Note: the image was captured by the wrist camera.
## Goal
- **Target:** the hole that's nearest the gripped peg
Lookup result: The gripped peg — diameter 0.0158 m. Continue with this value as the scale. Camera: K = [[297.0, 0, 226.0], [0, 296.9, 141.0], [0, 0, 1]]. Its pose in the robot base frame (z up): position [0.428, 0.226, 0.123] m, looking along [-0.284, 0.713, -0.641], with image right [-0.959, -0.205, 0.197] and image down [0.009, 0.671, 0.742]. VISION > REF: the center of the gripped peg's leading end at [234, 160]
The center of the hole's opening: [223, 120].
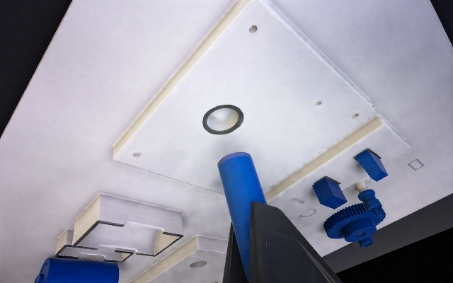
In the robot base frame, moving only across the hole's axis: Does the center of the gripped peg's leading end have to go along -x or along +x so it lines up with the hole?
-x
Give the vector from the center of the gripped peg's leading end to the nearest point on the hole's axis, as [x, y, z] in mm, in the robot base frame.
[-1.3, 3.6, 0.0]
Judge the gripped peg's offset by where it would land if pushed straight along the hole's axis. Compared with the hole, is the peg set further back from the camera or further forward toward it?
Further forward
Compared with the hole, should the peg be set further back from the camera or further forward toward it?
Further back
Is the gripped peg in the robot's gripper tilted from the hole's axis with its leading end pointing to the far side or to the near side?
near side
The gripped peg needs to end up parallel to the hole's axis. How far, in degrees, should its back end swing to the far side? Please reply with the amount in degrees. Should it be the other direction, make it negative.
-9.2
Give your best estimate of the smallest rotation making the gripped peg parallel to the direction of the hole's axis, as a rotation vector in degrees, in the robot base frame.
[8, 4, 0]
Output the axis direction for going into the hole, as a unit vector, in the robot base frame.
[0.00, 0.00, -1.00]
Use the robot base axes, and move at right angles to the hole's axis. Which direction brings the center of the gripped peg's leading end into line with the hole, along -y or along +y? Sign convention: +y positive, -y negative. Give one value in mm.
3.6
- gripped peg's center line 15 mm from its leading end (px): [243, 191]
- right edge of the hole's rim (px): [238, 116]
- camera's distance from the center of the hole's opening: 15.6 cm
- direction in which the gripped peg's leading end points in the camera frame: [-0.24, -0.83, 0.51]
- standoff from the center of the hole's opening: 29.7 mm
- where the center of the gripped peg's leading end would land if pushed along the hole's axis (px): [221, 115]
